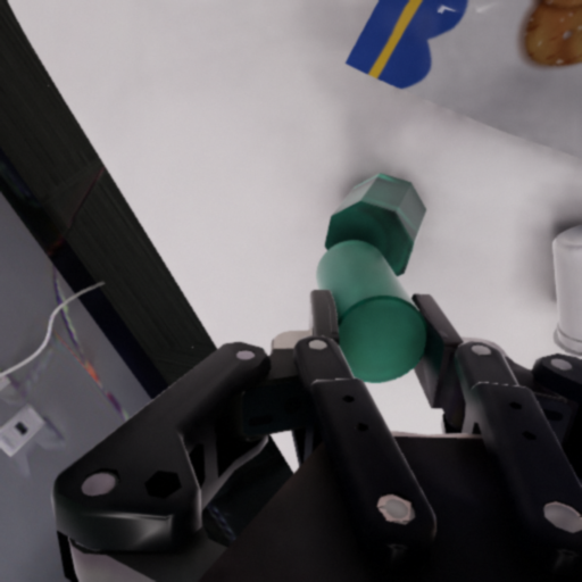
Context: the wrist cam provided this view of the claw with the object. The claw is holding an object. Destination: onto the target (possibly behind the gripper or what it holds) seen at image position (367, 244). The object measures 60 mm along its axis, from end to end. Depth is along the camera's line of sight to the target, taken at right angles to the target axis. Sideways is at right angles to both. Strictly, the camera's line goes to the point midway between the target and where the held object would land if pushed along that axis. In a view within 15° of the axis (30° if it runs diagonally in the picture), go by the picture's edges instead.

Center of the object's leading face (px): (351, 274)
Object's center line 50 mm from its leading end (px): (373, 321)
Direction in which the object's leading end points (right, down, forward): [-0.03, -0.34, 0.94]
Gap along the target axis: 18 mm
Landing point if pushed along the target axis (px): (362, 255)
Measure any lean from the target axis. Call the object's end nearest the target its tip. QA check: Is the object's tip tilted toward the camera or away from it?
The tip is tilted 21° away from the camera.
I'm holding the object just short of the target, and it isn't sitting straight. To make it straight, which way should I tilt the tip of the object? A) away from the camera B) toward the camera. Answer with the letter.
B
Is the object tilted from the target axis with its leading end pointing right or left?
Left
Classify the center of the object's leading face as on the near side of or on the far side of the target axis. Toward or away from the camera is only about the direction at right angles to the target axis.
Far side
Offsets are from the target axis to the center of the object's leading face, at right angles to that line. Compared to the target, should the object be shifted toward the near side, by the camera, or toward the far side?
Toward the near side, 6 mm.
